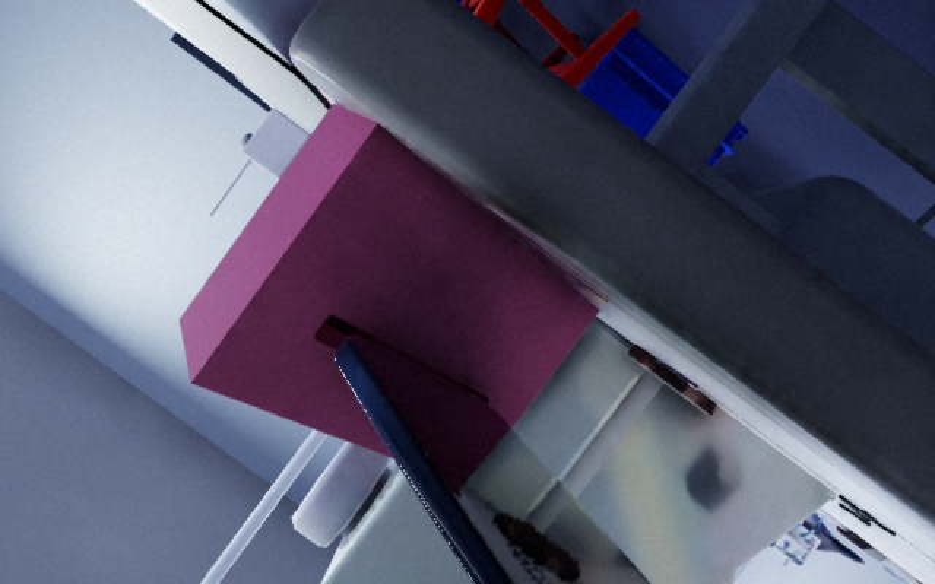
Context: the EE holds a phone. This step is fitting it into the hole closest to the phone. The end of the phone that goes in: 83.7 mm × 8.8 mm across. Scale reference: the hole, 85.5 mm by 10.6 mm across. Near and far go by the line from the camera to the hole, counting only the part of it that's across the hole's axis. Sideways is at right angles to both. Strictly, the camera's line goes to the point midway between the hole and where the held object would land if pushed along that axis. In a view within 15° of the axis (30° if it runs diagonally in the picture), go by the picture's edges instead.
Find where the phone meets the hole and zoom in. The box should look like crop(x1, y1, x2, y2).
crop(260, 224, 620, 584)
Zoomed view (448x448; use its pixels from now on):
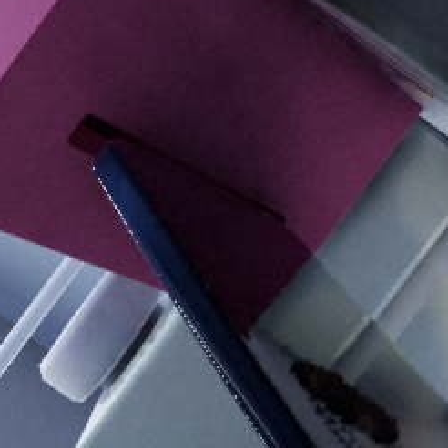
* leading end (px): (194, 189)
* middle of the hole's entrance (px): (189, 185)
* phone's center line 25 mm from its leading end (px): (233, 238)
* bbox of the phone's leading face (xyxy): [101, 137, 270, 231]
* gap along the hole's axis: 3.0 mm
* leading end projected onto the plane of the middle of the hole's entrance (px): (190, 184)

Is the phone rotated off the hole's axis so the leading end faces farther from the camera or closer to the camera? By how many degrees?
3° closer

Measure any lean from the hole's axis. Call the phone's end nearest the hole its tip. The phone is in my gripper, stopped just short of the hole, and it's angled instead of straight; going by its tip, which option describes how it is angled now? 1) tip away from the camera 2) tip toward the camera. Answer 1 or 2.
2
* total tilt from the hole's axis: 3°
